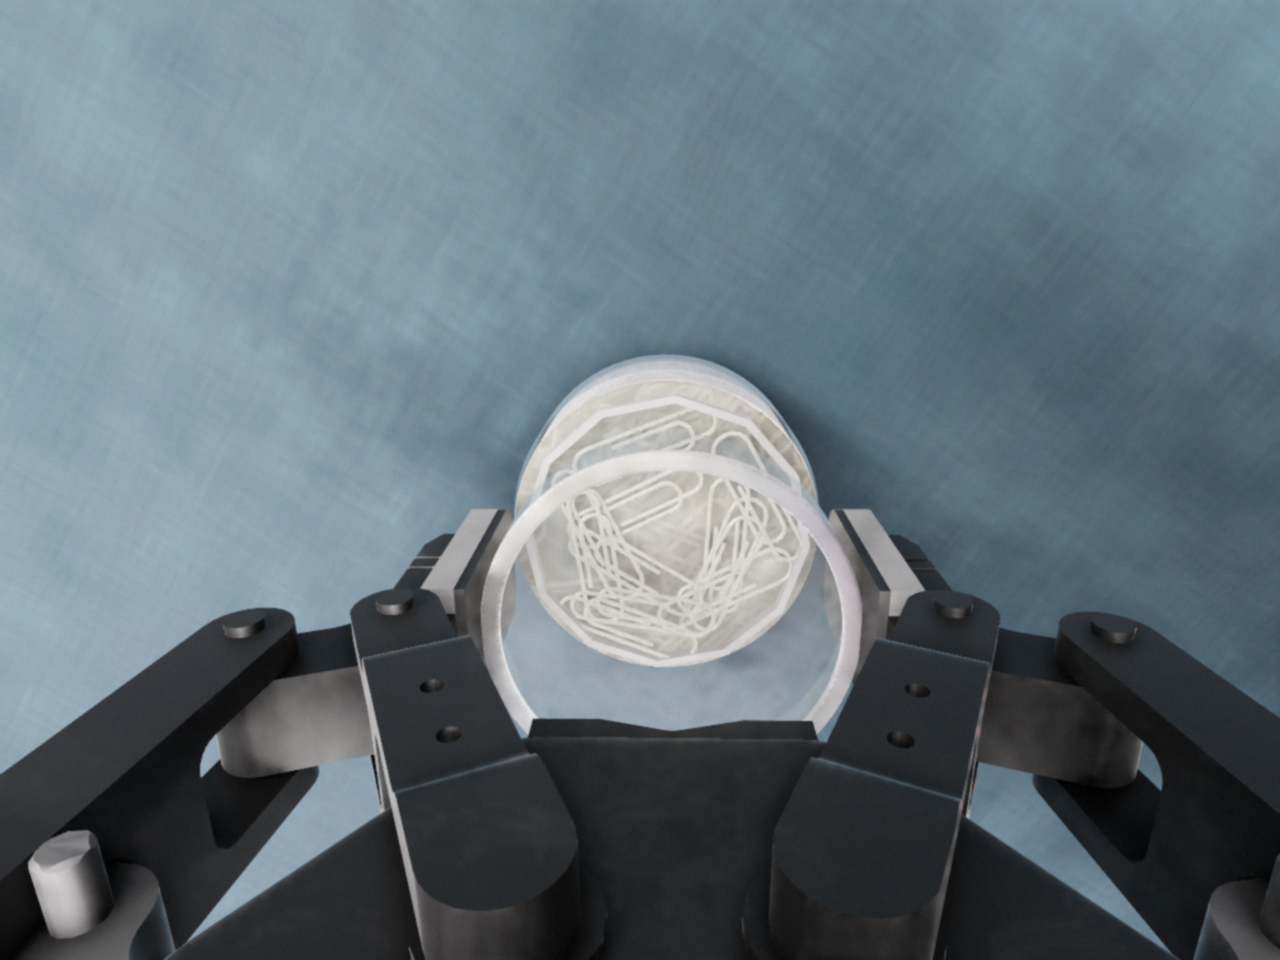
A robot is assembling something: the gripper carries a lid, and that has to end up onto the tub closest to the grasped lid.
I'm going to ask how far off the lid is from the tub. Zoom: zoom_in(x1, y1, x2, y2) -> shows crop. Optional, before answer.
zoom_in(320, 190, 980, 850)
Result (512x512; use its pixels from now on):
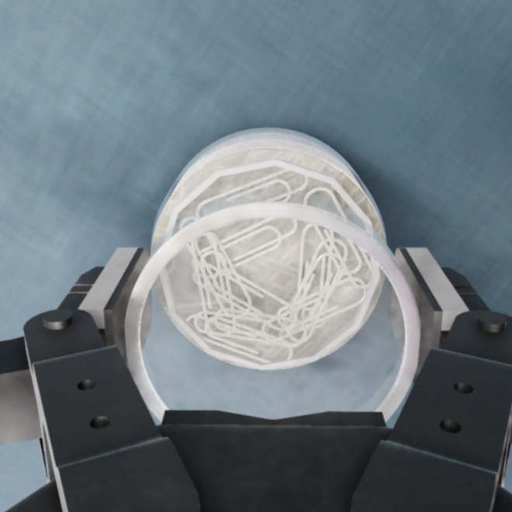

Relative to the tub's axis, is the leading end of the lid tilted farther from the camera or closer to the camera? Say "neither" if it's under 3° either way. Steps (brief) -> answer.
If it were straight, the lid would be seen about 25° from end-on
It's seen about 26° from end-on
Its back end leans 26 - 25 = 1° farther from the camera, so its leading end points closer to the camera
So: neither

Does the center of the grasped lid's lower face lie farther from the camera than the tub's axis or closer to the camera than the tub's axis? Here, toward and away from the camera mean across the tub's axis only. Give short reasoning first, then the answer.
Leading end at (271, 319), tub at (268, 270)
Gap along the axis ≈ 15.0 mm
Pushed straight on, it lands at (270, 293)
Its miss has a component of 23.6 px farther from the camera
Scale that way ≈ 3.8 px/mm
Offset = 23.6 / 3.8 = 6.2 mm
So: Farther
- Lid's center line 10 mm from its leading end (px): (271, 341)
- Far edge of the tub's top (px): (270, 370)
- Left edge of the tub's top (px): (157, 272)
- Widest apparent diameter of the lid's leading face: 272 px
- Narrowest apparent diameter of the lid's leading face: 246 px
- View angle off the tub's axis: 20°
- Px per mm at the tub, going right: 4.1
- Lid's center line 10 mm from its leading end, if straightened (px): (271, 339)
